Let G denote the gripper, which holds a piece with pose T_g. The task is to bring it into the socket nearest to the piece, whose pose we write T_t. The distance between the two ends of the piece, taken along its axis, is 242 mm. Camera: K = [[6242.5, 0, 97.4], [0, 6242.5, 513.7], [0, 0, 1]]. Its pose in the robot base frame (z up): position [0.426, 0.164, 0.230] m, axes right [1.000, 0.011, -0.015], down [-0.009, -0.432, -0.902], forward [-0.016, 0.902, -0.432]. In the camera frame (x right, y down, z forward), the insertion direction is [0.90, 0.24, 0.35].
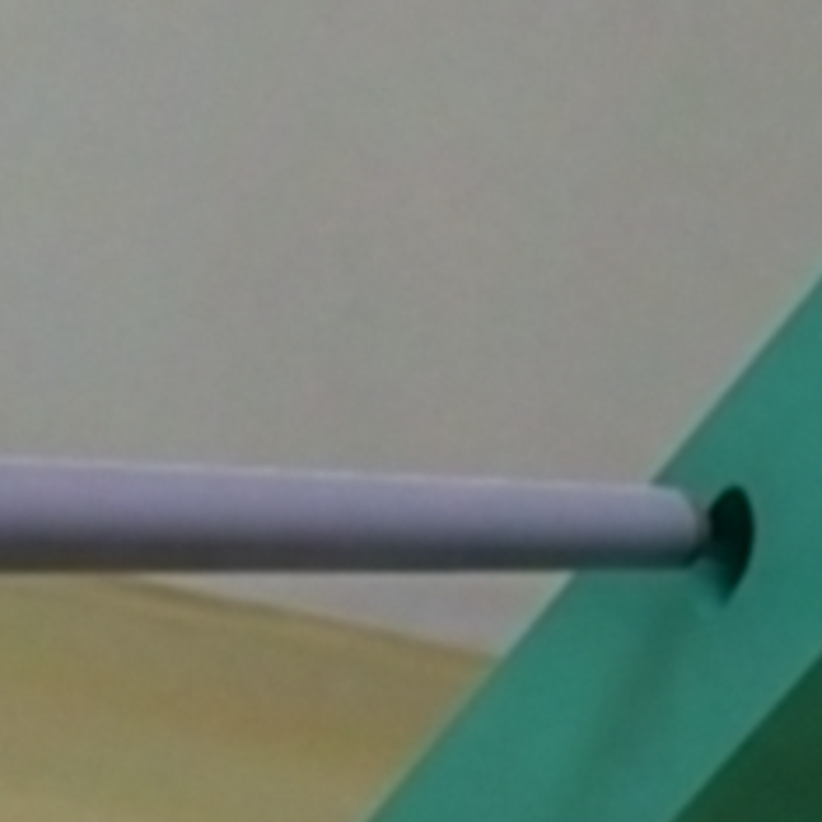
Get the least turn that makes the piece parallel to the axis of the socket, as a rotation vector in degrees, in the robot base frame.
[-9, 2, -20]
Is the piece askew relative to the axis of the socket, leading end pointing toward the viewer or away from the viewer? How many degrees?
away, 19°
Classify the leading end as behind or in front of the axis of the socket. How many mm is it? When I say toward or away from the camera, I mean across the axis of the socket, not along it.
behind, 0.2 mm
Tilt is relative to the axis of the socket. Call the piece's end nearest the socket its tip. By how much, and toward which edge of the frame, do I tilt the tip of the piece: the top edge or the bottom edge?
10° toward the bottom edge
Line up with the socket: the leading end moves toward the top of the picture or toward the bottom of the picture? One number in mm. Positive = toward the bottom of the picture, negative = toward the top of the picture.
0.5
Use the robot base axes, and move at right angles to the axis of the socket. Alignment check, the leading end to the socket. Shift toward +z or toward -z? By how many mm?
-z, 0.4 mm
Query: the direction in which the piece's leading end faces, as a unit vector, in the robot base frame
[0.77, 0.57, -0.30]
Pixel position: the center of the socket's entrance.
[720, 551]
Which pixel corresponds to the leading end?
[684, 530]
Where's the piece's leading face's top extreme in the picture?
[690, 489]
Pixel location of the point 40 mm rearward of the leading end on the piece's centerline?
[52, 518]
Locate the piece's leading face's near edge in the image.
[713, 535]
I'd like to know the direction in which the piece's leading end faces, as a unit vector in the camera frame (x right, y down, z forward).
[0.78, 0.01, 0.63]
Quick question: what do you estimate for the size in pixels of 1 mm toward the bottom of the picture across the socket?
20.2
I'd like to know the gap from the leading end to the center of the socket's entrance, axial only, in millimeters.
2.1 mm
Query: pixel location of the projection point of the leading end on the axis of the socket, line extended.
[683, 541]
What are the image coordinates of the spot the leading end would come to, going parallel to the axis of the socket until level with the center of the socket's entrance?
[721, 540]
